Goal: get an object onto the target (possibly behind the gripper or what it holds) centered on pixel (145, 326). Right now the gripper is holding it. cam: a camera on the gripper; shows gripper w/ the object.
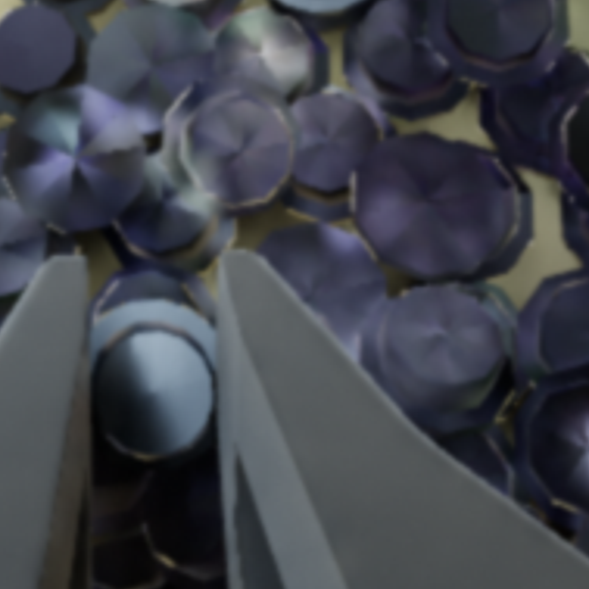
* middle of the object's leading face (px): (151, 381)
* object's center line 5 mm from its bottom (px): (154, 393)
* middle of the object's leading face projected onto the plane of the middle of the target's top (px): (165, 394)
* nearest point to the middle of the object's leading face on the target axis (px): (131, 309)

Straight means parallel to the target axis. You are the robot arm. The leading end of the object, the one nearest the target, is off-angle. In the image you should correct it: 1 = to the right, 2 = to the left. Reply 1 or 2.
1

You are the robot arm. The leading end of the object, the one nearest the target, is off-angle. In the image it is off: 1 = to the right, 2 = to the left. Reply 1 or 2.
2

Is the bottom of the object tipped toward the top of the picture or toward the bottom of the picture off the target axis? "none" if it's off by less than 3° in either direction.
up

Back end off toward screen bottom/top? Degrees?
Toward screen bottom, 17°

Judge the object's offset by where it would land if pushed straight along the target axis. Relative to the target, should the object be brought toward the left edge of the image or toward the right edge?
It should be brought toward the left edge.

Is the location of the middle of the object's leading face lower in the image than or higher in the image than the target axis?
lower

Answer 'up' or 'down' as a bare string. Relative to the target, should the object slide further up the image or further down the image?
up
